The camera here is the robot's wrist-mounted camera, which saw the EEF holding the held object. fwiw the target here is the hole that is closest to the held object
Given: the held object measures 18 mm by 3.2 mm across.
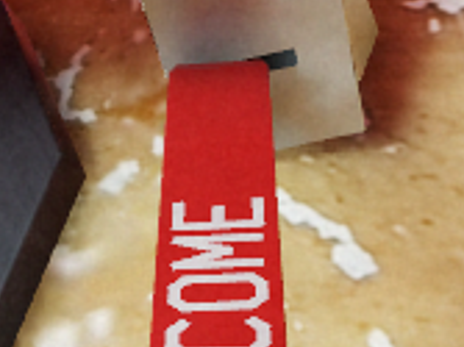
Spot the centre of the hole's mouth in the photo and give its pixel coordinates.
[246, 68]
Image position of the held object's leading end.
[219, 65]
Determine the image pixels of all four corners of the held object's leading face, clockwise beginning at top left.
[172, 63], [264, 57], [265, 67], [173, 73]
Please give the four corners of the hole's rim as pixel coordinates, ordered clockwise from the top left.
[194, 71], [295, 47], [298, 64], [199, 87]
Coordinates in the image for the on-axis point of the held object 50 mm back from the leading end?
[218, 225]
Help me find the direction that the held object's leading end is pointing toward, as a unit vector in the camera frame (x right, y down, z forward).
[0.03, -0.64, 0.77]
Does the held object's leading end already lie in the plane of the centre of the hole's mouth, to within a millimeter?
yes
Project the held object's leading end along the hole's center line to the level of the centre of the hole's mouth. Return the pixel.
[218, 63]
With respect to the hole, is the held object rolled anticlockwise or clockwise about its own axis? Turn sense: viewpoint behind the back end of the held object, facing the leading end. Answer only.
clockwise
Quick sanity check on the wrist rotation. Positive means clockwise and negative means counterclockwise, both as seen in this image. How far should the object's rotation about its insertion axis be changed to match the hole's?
-9.3°
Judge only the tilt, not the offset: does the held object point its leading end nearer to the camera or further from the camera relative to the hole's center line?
further
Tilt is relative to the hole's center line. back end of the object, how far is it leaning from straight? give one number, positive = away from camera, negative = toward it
-12.2°
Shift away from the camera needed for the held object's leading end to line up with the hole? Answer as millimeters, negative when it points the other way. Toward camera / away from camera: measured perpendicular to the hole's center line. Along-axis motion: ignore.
+2
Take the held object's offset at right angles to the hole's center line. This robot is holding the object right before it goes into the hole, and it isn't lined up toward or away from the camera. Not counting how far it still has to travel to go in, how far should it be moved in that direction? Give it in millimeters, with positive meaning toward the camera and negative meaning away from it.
-2 mm
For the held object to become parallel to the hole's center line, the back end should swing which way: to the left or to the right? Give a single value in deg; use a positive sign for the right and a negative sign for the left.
+3.1
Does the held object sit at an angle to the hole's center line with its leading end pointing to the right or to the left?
right
